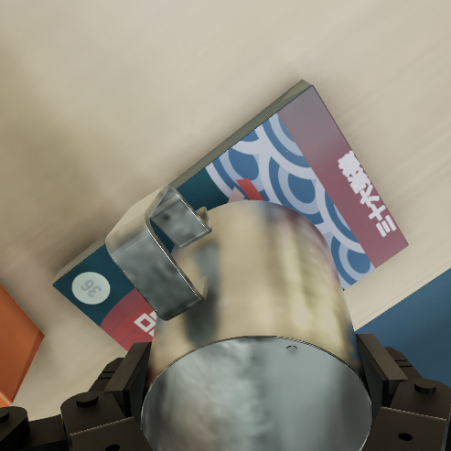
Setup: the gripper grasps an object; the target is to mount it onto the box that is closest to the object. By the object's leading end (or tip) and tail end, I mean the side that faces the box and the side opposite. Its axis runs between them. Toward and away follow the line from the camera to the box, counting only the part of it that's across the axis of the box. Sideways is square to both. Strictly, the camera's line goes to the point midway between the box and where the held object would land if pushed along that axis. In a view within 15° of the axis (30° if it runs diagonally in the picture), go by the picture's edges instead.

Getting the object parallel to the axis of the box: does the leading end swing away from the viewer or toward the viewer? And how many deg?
0°

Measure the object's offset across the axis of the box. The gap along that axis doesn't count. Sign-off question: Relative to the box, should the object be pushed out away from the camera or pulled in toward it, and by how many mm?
Out away from the camera, 7 mm

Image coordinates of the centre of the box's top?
(241, 264)

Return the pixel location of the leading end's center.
(251, 276)

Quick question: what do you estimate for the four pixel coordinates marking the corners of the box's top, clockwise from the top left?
(50, 285), (316, 78), (409, 246), (184, 403)

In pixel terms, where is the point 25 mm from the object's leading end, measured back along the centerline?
(252, 309)

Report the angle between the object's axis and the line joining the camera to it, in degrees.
30

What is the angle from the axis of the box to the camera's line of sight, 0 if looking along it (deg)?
26

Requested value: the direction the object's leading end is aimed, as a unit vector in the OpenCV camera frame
[-0.02, -0.52, 0.85]

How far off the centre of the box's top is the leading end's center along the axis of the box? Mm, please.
27 mm

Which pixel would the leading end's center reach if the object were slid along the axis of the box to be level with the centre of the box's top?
(240, 251)

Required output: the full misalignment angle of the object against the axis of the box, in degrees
11

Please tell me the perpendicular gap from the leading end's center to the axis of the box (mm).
7
